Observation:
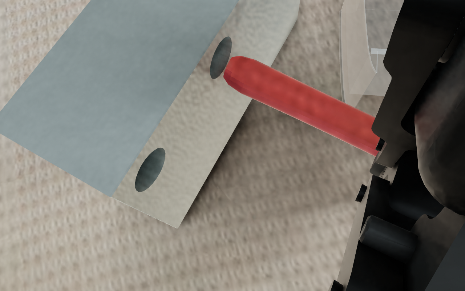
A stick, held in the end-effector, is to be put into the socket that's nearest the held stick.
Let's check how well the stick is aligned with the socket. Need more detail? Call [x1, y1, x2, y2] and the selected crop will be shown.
[190, 10, 340, 160]
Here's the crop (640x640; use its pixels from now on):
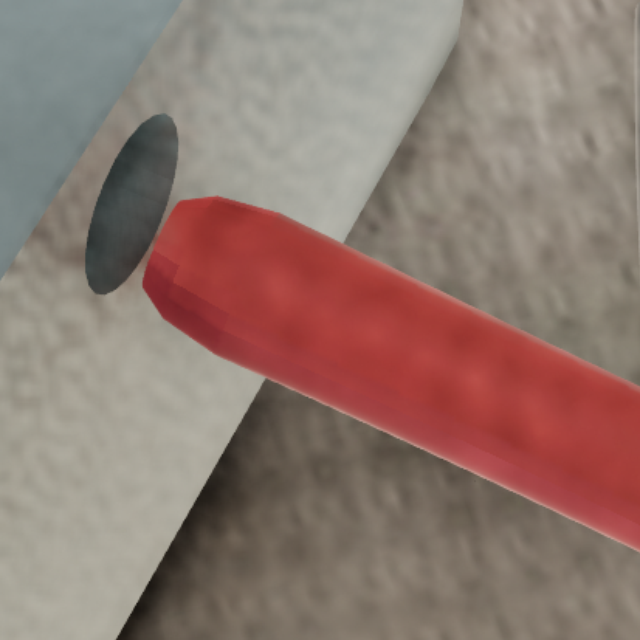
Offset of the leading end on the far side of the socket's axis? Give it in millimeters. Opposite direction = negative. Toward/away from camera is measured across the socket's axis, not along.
6.0
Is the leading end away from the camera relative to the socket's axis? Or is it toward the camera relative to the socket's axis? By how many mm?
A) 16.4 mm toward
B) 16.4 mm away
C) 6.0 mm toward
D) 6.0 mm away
D
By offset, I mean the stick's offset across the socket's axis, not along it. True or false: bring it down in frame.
False
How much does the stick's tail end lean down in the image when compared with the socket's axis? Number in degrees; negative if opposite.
3
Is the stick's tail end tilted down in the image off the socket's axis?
Yes
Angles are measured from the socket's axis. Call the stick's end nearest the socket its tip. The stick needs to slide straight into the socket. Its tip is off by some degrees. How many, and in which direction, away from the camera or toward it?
11 degrees, toward the camera.
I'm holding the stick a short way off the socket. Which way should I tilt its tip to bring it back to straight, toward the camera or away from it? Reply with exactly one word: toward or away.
away
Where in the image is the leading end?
(161,243)
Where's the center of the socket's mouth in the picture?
(133,206)
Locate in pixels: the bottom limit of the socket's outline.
(98,295)
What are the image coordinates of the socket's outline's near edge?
(100,191)
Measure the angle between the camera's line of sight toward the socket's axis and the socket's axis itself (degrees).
69 degrees
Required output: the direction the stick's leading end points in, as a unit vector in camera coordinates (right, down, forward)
[-0.89, -0.45, 0.03]
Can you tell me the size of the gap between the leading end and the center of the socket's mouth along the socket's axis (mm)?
1.8 mm
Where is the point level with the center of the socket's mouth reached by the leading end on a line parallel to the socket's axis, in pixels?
(145,236)
